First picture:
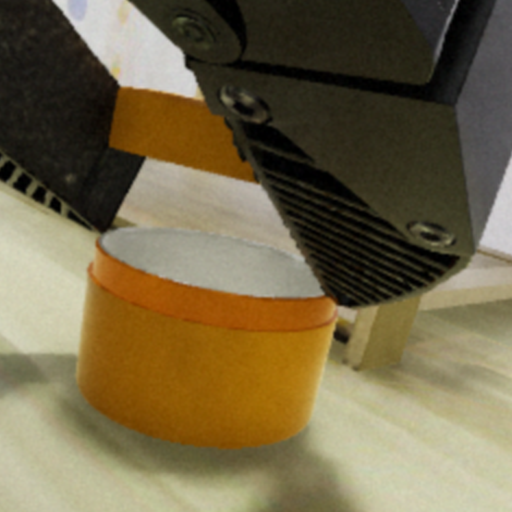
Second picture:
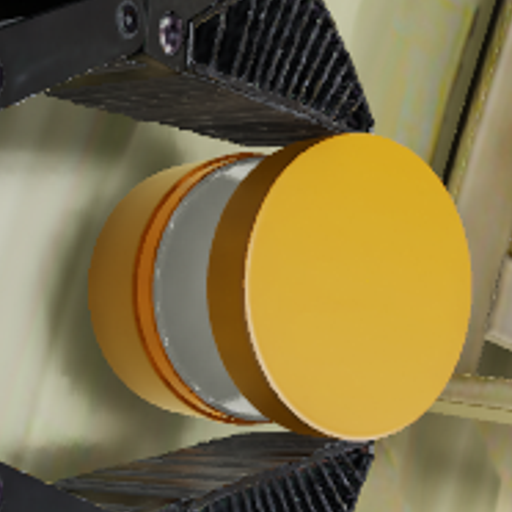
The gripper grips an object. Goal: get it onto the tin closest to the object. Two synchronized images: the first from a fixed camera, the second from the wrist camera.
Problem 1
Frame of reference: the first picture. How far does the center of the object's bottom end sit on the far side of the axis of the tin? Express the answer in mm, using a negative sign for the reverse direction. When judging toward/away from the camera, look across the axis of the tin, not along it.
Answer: 2.0
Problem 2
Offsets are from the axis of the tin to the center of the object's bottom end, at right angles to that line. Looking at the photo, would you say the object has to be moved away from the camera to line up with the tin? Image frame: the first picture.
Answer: No
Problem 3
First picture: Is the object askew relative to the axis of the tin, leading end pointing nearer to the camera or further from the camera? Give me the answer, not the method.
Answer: nearer
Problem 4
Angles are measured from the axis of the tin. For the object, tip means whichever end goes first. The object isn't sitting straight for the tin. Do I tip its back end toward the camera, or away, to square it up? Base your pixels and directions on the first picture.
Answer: Toward
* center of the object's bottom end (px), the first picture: (240, 177)
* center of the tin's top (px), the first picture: (221, 258)
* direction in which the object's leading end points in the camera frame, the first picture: [-0.23, 0.95, 0.21]
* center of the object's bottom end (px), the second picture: (328, 287)
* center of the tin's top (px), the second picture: (270, 288)
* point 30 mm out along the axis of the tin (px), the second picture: (362, 288)
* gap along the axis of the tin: 16.5 mm
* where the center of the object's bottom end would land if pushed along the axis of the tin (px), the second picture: (279, 287)
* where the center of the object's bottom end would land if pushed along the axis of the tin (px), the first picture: (225, 256)
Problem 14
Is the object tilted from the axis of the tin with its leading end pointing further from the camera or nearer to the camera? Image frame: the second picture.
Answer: nearer
